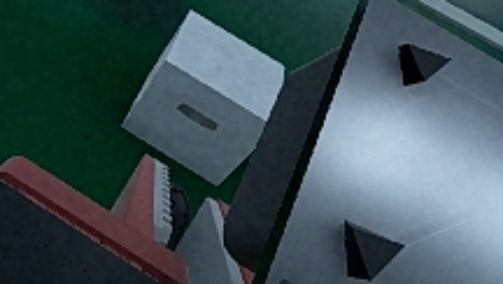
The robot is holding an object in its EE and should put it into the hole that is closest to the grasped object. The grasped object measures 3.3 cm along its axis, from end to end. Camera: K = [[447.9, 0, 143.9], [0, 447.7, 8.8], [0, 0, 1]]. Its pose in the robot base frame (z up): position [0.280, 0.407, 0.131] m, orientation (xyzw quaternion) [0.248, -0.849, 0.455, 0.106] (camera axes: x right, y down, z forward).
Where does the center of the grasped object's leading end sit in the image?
(176, 183)

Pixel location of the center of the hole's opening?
(197, 117)

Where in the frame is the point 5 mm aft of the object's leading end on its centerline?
(170, 199)

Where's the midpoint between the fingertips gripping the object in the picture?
(169, 210)

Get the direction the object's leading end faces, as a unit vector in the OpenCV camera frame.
[0.44, -0.66, 0.61]

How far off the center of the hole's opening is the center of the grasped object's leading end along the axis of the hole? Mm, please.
32.7 mm

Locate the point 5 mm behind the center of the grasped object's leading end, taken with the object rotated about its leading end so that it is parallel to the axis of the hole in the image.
(172, 197)

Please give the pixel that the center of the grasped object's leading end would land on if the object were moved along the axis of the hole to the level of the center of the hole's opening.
(201, 111)

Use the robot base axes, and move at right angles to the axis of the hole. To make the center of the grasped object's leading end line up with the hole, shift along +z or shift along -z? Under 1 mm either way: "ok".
-z

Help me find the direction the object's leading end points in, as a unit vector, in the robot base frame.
[0.00, -0.95, 0.31]

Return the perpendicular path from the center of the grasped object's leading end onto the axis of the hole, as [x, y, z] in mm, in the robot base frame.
[-0.2, 0.0, -3.3]

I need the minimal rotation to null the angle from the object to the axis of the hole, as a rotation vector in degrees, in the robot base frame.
[18, 0, 0]

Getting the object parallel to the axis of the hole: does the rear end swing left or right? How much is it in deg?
right, 5°

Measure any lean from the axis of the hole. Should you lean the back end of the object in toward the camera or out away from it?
toward

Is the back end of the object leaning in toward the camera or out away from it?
away

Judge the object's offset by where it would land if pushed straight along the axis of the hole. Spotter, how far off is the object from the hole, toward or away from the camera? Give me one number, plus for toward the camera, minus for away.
+3.2 mm
